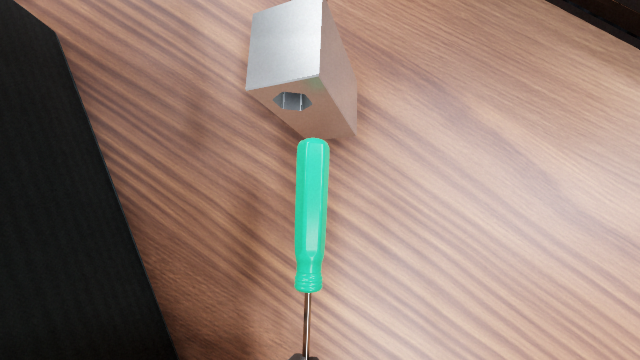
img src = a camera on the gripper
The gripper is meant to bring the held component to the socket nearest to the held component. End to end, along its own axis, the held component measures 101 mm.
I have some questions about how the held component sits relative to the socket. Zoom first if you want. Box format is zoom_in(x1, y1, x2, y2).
zoom_in(200, 70, 410, 280)
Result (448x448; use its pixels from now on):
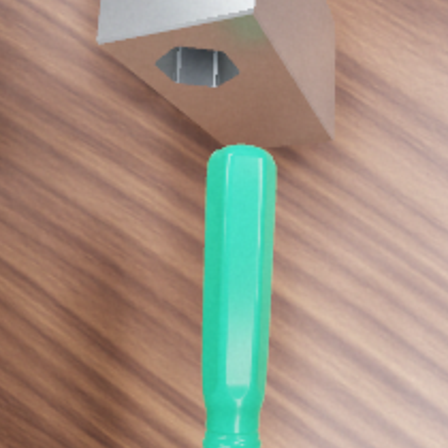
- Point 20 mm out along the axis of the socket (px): [190, 182]
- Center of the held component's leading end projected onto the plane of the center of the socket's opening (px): [246, 77]
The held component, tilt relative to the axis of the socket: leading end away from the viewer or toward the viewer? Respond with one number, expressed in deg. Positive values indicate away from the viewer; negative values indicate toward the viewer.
-3
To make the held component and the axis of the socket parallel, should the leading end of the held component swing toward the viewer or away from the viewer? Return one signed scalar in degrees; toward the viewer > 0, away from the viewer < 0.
-3
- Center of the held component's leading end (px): [242, 148]
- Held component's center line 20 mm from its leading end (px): [238, 266]
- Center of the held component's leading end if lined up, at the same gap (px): [193, 141]
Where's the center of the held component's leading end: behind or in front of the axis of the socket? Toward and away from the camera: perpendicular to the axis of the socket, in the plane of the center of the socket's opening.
Behind
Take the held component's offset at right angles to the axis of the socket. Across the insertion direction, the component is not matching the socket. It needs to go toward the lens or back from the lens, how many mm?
Toward the lens, 1.8 mm.
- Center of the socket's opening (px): [197, 68]
